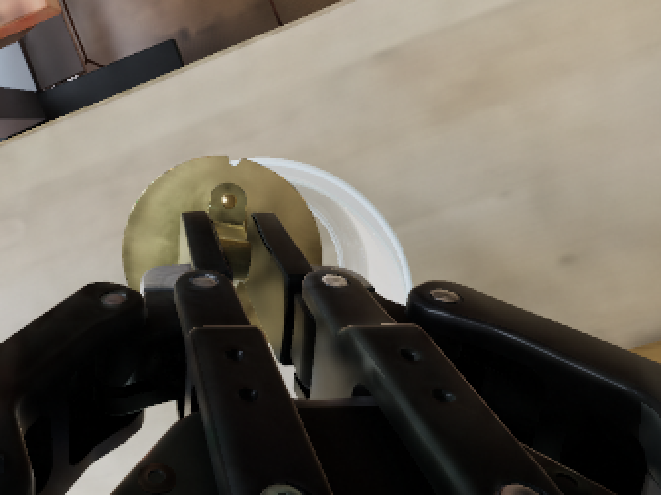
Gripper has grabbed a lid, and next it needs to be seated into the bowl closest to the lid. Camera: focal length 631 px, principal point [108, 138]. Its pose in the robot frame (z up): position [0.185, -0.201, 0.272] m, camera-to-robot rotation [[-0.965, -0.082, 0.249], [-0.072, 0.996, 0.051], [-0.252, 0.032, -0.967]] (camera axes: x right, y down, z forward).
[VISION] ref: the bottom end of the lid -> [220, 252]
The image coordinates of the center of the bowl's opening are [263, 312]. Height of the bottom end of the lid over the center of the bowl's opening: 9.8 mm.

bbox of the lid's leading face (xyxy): [122, 155, 321, 352]
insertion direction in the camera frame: [0.25, -0.03, 0.97]
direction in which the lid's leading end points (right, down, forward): [0.10, 0.10, 0.99]
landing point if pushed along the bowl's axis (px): [222, 246]
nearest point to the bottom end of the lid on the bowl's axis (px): [262, 321]

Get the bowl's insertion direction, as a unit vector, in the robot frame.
[0.00, 0.00, -1.00]

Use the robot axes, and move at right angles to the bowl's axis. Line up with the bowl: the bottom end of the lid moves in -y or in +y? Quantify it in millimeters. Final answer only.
19.3 mm +y

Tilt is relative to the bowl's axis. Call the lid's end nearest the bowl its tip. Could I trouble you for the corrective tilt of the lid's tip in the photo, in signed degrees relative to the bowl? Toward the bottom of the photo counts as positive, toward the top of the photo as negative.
-7.5°

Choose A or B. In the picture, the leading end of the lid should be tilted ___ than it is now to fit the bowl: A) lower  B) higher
B

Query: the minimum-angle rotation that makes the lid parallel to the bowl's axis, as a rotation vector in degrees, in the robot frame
[-8, 8, 0]

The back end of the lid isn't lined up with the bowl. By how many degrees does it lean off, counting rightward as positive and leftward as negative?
+8.4°

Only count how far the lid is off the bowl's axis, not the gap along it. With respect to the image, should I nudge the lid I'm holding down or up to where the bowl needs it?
down

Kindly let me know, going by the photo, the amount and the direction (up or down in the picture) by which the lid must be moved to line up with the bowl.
Down, 20.3 mm
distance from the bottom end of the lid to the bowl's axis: 23.9 mm
